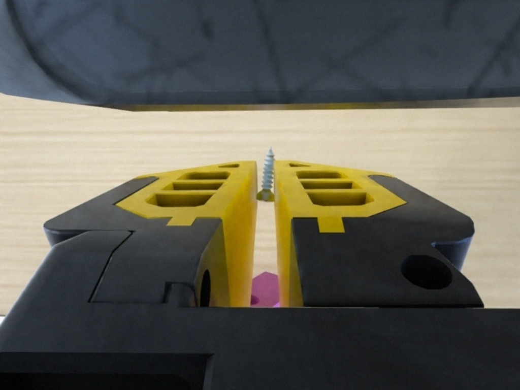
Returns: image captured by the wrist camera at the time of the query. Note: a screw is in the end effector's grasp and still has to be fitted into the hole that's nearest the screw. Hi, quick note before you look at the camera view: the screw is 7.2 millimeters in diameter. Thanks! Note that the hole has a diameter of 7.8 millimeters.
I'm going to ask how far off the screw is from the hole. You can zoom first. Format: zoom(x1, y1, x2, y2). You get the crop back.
zoom(140, 90, 380, 330)
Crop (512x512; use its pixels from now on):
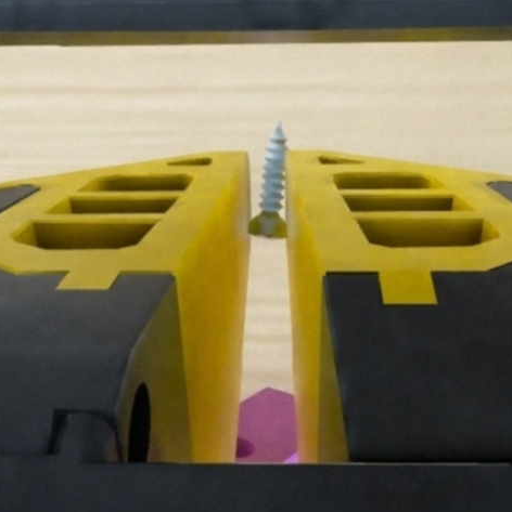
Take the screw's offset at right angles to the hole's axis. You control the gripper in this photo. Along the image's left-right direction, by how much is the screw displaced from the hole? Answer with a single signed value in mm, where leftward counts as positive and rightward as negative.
-1.6 mm
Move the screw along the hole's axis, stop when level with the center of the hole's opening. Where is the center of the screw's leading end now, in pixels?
(239, 461)
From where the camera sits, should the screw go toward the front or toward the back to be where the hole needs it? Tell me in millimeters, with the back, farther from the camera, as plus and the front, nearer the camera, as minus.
+4.9 mm
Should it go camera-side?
No.
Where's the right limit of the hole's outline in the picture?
(255, 449)
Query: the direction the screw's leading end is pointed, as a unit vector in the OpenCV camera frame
[-0.11, 0.98, 0.17]
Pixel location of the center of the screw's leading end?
(267, 236)
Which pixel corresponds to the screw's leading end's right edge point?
(292, 239)
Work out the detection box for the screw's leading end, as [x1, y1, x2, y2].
[241, 231, 292, 242]
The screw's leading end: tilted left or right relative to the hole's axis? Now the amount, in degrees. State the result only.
Right, 1°
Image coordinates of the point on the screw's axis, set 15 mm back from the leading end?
(279, 130)
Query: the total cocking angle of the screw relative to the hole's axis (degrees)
1°
